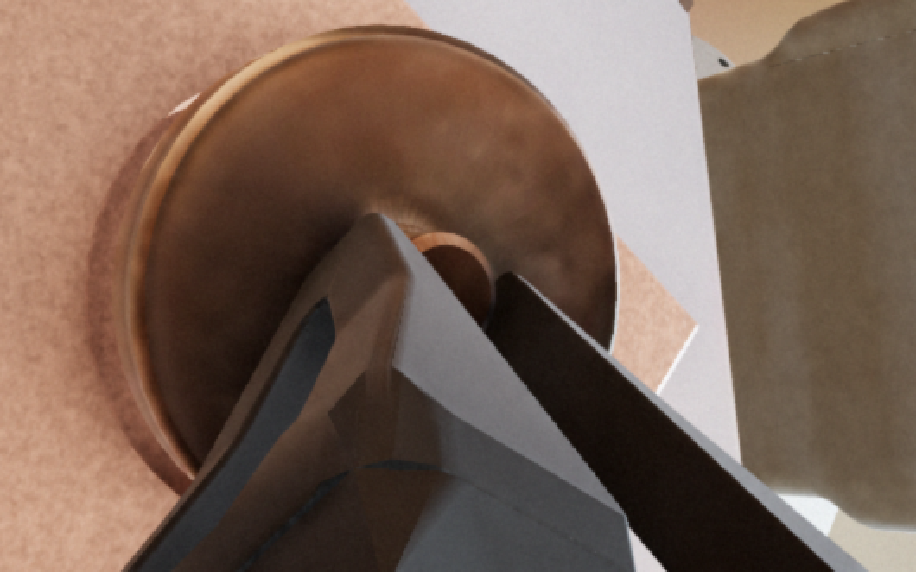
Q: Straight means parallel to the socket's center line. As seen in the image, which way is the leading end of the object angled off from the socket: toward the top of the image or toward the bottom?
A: top

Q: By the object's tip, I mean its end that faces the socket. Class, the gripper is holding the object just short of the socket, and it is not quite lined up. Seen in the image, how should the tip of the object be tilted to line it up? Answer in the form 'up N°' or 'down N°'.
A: down 8°

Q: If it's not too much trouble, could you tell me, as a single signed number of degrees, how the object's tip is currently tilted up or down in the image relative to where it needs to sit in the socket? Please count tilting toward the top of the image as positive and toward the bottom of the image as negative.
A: +8°

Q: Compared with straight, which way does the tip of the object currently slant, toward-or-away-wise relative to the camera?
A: Away from the camera
